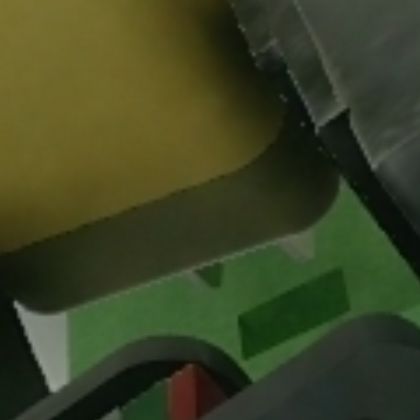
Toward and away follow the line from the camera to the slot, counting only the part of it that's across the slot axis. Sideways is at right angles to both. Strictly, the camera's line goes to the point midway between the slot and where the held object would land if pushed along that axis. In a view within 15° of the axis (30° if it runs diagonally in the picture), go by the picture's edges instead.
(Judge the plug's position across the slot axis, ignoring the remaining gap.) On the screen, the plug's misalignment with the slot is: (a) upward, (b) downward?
(a) upward
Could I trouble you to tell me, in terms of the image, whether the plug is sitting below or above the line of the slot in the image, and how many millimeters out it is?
Above, 1.9 mm
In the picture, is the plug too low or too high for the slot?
It's too high in the picture.
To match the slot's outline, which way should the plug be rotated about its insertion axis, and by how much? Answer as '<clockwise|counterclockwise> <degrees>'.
counterclockwise 10
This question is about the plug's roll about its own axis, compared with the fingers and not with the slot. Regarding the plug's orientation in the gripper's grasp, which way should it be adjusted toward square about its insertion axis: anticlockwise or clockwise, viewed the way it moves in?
Anticlockwise
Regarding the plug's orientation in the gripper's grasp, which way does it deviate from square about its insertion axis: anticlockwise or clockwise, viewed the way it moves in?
Clockwise
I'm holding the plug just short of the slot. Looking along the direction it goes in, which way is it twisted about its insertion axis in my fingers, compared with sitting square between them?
Clockwise
